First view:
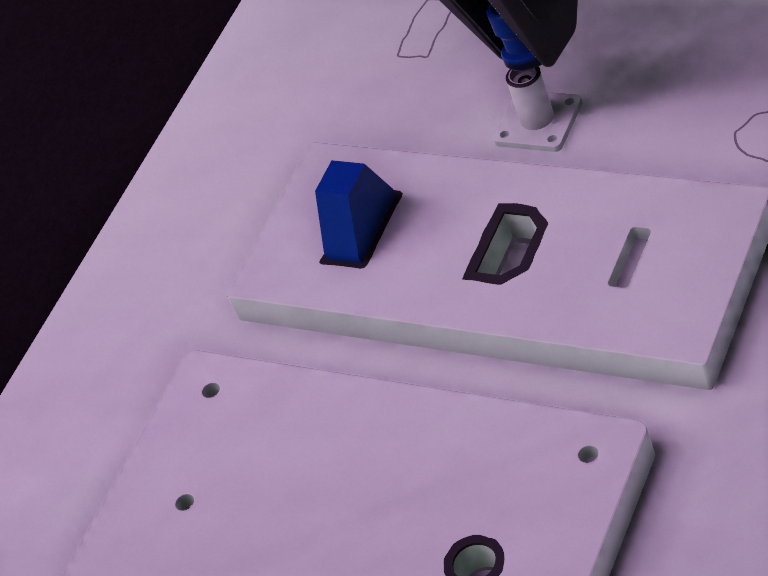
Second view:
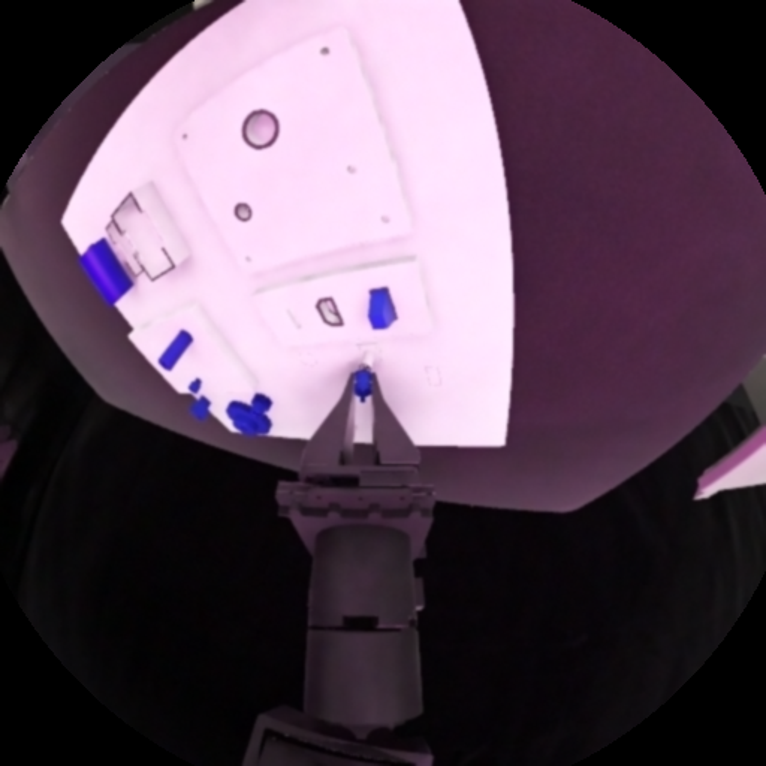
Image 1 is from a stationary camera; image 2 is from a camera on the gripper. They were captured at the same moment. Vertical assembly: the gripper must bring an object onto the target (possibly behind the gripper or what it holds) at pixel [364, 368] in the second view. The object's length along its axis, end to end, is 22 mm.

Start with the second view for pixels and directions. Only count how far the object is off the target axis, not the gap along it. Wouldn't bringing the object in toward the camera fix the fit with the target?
Yes

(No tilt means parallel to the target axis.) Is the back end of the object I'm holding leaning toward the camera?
No.

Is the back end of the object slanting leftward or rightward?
It slants rightward.

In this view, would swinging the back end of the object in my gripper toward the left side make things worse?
No
